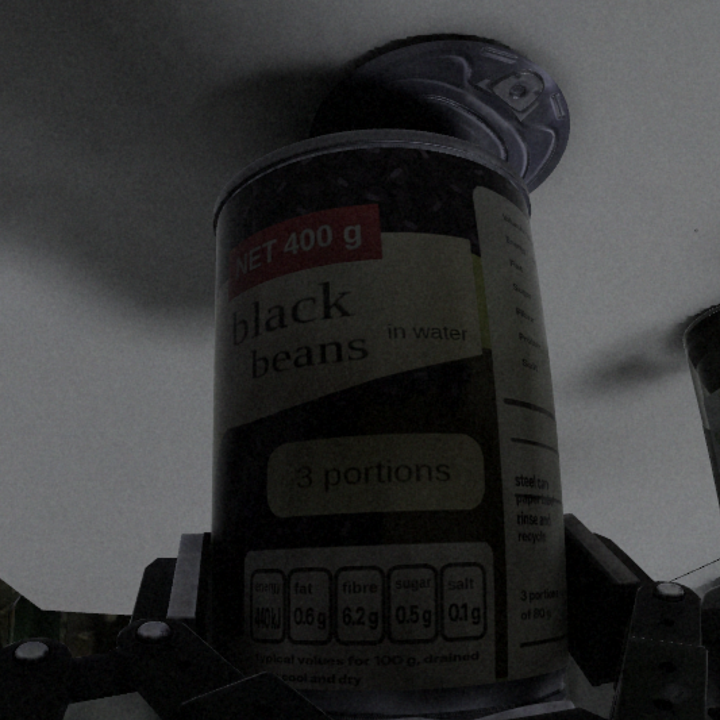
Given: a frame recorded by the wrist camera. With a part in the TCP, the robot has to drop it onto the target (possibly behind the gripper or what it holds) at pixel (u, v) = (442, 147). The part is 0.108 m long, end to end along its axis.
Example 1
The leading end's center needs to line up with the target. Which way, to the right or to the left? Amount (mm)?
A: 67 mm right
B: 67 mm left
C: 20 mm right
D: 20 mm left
C

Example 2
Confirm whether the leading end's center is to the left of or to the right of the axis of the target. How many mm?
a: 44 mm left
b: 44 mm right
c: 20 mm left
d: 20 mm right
c

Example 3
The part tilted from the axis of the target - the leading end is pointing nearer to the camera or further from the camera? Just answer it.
Nearer

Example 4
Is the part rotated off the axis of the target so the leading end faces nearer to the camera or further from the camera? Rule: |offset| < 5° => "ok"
Nearer
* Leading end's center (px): (372, 219)
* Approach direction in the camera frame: [0.01, -0.89, 0.45]
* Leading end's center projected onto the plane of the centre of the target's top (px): (364, 154)
